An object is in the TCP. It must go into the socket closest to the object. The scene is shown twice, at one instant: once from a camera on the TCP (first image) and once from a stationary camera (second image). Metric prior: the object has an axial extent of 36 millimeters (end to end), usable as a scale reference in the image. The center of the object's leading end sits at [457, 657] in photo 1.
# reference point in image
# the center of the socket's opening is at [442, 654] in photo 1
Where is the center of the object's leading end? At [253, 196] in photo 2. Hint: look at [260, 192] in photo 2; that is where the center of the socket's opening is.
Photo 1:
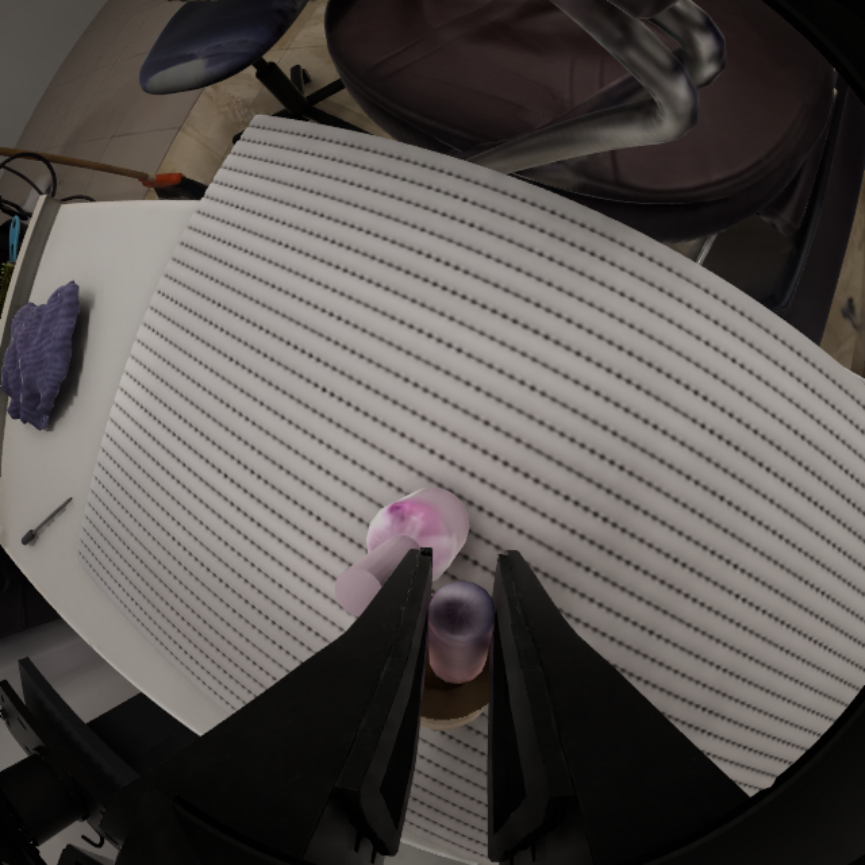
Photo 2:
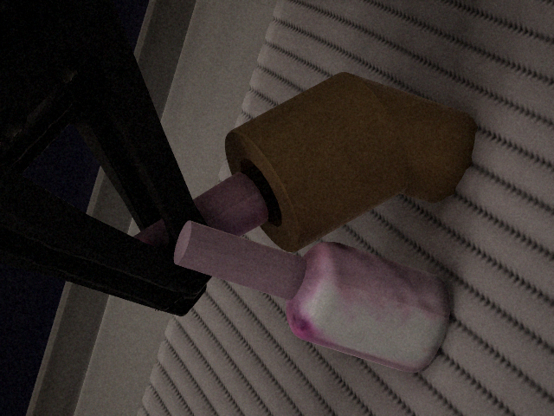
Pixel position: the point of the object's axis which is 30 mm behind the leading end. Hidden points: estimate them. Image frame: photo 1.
[461, 619]
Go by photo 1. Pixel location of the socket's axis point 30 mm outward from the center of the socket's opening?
[443, 620]
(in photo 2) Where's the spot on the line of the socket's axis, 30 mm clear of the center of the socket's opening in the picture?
[165, 244]
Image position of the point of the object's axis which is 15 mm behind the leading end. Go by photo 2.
[207, 223]
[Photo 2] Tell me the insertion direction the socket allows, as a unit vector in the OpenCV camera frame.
[0.84, -0.46, 0.30]
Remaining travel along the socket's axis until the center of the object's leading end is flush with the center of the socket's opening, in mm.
1.0 mm
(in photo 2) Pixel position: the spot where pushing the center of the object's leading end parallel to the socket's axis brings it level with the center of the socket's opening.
[256, 194]
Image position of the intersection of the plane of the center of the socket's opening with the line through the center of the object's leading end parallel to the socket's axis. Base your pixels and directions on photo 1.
[457, 658]
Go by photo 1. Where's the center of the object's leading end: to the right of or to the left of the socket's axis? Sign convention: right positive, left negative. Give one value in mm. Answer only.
4.0
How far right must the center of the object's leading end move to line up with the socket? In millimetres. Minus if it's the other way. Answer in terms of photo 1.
-4.0
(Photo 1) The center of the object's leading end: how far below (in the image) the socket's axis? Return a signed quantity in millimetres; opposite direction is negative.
1.1
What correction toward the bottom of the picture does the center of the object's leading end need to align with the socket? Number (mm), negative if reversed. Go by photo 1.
-1.1
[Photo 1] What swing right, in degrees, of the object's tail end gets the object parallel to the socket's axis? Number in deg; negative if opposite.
1
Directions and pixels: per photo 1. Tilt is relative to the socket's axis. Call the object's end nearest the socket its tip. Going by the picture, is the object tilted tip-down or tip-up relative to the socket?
tip-down
